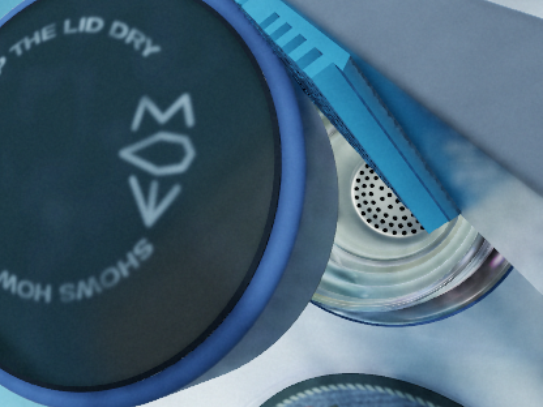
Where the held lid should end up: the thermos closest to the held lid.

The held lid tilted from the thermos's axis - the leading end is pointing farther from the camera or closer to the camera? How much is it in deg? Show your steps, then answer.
Leading end at (155, 196)
20 mm back along its center line: (99, 177)
If it were straight, that would be at (85, 189)
The difference has a component of 11.0 px closer to the camera
At about 5.1 px/mm, that's 11.0 / 5.1 = 2.2 mm
Its back end leans asin(2.2 / 20) = 6° that way, so its leading end points farther from the camera
Final answer: 6 degrees farther

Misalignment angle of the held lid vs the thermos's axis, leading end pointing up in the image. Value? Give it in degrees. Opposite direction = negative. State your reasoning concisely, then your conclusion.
Leading end at (155, 196)
20 mm back along its center line: (99, 177)
If it were straight, that would be at (85, 189)
The difference has a component of 14.6 px up in the image
At about 6.57 px/mm, that's 14.6 / 6.57 = 2.2 mm
Its back end leans asin(2.2 / 20) = 6° that way, so its leading end points down in the image
Final answer: -6

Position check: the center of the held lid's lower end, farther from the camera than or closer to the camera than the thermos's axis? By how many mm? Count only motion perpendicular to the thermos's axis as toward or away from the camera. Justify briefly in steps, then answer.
Leading end at (155, 196), thermos at (347, 179)
Gap along the axis ≈ 33.9 mm
Pushed straight on, it lands at (235, 203)
Its miss has a component of 106.7 px farther from the camera
Scale that way ≈ 4.51 px/mm
Offset = 106.7 / 4.51 = 23.7 mm
Final answer: 23.7 mm farther
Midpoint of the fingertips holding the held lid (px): (97, 142)
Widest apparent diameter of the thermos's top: 267 px
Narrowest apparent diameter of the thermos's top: 253 px
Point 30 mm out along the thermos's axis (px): (297, 165)
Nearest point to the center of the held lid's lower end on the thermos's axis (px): (288, 163)
